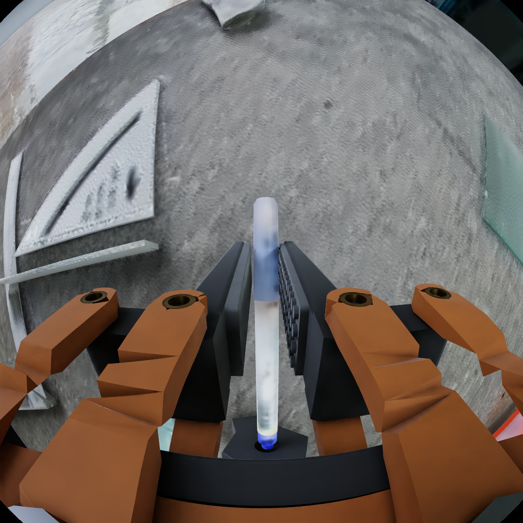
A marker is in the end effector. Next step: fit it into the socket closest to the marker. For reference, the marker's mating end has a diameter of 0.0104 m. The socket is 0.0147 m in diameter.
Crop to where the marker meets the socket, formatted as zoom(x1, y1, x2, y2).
zoom(220, 380, 320, 480)
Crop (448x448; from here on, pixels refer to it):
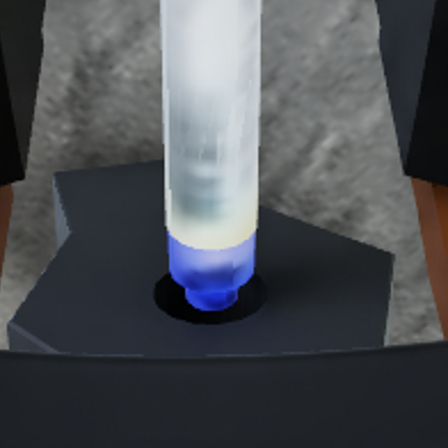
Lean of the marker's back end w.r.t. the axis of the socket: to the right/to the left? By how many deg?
0 degrees
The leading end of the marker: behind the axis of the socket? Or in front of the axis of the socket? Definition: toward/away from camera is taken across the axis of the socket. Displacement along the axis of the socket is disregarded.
in front
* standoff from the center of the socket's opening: 1.5 mm
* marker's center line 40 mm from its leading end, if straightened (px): (209, 23)
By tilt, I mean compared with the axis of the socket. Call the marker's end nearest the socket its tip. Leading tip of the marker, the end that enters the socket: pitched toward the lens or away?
Away
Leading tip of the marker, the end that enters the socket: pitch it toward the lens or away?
Toward the lens
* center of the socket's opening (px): (210, 292)
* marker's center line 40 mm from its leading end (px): (211, 46)
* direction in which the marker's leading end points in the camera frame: [0.01, 1.00, 0.02]
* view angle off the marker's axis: 46 degrees
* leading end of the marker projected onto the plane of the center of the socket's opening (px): (211, 303)
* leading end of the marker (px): (211, 294)
